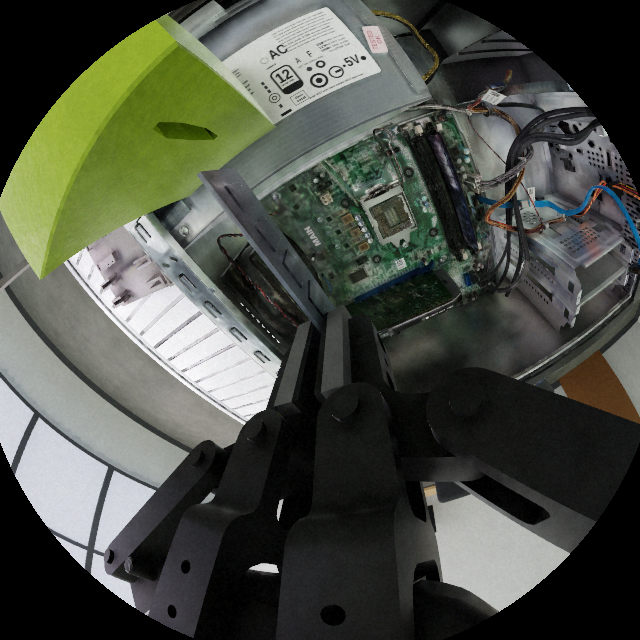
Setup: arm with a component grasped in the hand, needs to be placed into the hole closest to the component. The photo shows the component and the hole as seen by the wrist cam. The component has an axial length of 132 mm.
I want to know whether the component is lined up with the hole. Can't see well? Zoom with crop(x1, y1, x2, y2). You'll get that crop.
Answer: crop(100, 80, 360, 340)
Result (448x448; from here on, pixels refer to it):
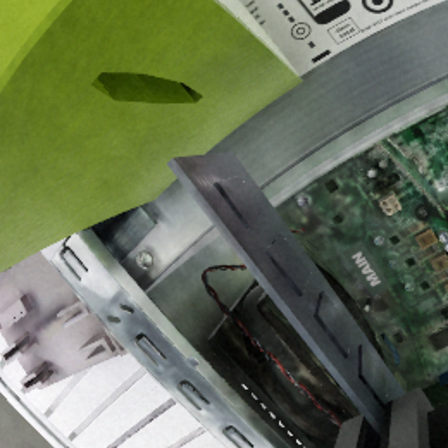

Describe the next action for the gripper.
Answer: Shift the component 1.73 cm toward the camera. Then slide it straight in.
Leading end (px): (205, 156)
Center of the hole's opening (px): (158, 91)
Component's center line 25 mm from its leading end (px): (288, 267)
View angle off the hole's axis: 67 deg
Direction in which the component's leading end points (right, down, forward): [-0.51, -0.67, -0.54]
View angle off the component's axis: 79 deg

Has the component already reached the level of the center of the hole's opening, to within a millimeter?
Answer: No
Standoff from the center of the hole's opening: 0.84 cm
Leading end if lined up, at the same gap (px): (193, 135)
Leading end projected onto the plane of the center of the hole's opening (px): (178, 121)
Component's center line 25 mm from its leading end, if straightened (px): (290, 266)
